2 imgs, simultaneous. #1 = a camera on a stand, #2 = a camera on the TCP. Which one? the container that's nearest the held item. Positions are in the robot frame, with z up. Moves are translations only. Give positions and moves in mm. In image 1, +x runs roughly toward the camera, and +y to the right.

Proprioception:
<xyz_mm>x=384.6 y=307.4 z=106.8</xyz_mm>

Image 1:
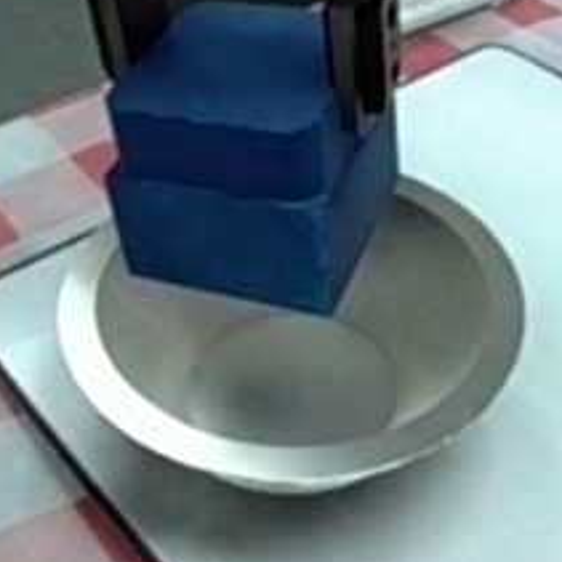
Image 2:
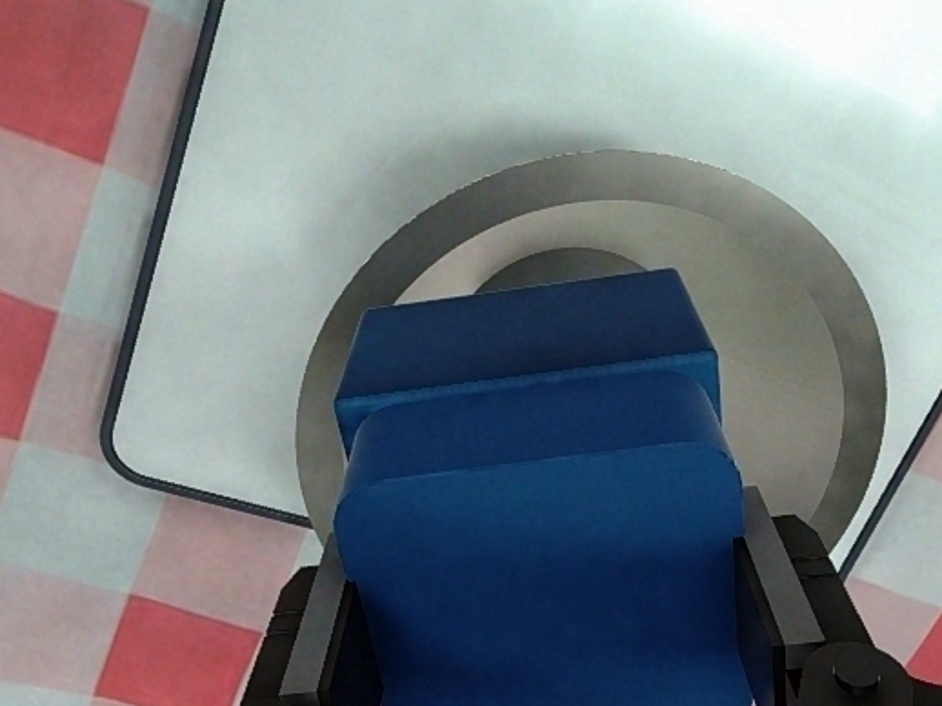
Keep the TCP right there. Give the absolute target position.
x=384.6 y=307.4 z=106.8

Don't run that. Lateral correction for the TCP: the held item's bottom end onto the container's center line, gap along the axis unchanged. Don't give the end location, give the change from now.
x=17.4 y=8.3 z=0.0
